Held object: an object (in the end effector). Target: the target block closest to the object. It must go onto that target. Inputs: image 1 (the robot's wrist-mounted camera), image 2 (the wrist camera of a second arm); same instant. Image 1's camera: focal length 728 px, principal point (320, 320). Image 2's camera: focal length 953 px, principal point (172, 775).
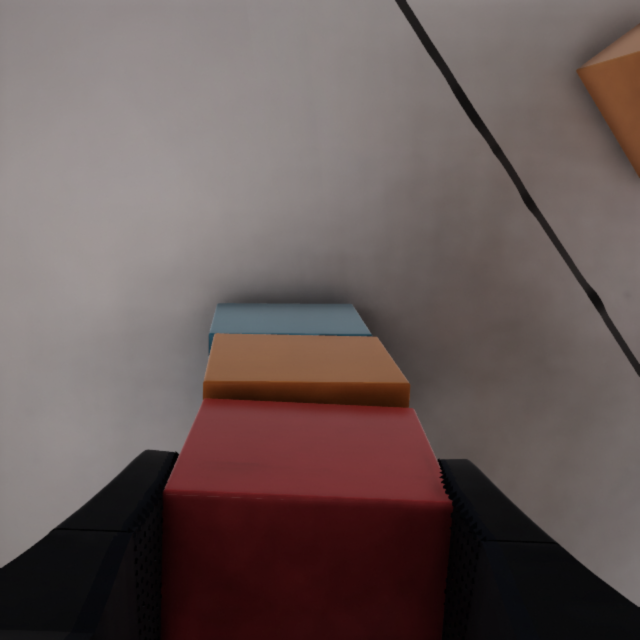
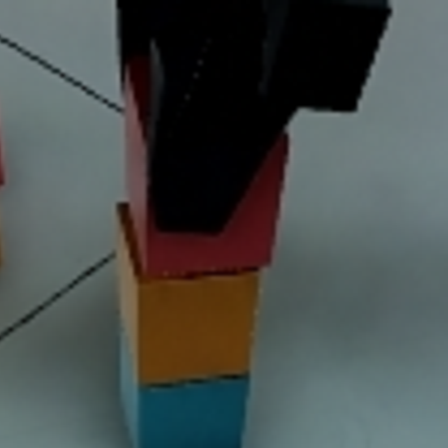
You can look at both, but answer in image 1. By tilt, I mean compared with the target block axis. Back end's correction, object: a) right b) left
a
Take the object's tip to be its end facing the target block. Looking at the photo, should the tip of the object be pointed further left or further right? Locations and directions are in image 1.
It should be pointed further left.
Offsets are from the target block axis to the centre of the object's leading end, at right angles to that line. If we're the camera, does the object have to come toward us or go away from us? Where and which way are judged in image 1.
toward us
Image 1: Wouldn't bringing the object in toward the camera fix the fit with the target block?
Yes
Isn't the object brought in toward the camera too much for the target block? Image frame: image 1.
No
